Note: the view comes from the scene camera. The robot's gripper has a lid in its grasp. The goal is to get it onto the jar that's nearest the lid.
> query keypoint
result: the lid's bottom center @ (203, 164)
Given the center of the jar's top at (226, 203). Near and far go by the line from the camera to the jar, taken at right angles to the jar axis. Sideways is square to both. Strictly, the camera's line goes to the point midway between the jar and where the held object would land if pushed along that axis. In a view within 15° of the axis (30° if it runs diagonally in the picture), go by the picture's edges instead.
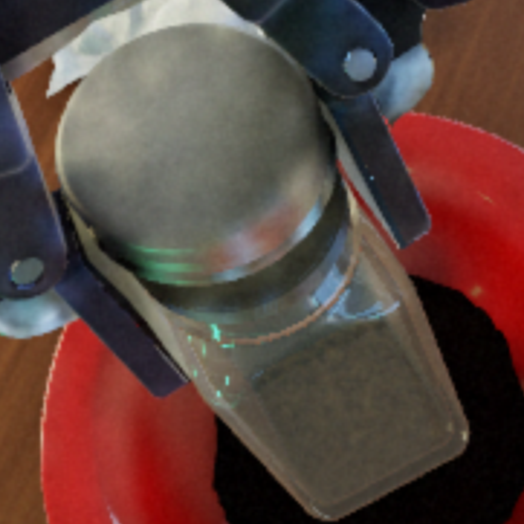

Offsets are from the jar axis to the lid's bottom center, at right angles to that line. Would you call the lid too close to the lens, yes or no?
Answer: No

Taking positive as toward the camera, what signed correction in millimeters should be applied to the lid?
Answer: +4 mm

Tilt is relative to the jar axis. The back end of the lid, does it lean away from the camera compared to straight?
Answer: No

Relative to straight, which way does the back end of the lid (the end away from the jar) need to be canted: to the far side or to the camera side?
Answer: Far side
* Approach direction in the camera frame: [0.27, 0.54, 0.80]
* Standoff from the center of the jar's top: 9 mm
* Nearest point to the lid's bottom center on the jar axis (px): (209, 179)
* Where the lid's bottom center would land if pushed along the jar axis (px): (219, 188)
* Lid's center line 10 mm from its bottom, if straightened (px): (182, 133)
